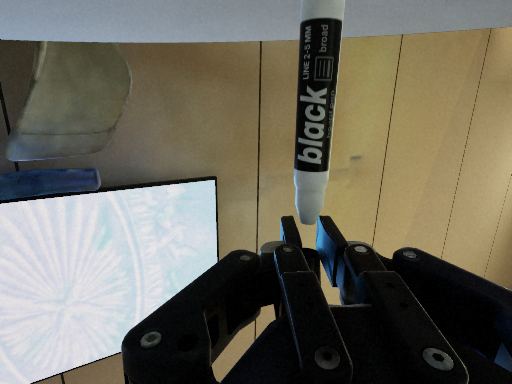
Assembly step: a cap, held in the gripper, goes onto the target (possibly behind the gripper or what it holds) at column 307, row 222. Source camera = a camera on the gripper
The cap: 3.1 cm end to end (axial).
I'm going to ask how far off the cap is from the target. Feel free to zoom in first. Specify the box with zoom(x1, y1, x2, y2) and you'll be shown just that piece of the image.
zoom(250, 170, 350, 270)
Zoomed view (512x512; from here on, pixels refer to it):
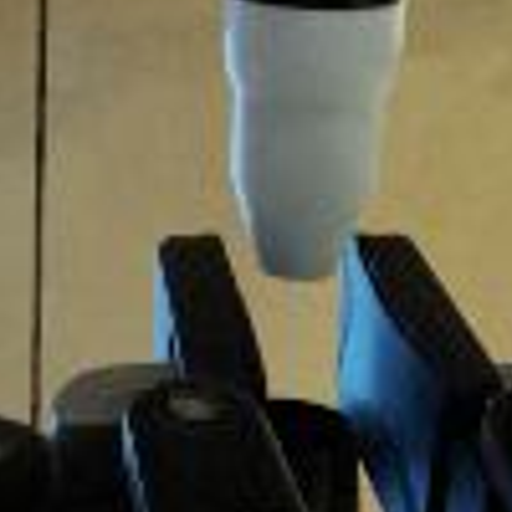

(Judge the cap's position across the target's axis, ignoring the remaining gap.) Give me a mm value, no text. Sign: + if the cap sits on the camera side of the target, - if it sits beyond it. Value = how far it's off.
-3

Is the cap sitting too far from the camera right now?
Yes

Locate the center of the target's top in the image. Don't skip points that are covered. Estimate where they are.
[296, 266]

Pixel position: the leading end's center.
[286, 423]

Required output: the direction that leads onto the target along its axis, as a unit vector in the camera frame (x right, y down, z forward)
[0.01, -0.96, -0.28]

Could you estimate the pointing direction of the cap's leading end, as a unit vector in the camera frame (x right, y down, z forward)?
[0.02, -0.98, -0.19]

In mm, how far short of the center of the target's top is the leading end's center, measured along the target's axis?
19 mm

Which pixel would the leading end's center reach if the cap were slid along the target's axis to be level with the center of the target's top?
[297, 257]

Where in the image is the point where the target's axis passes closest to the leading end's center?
[285, 434]
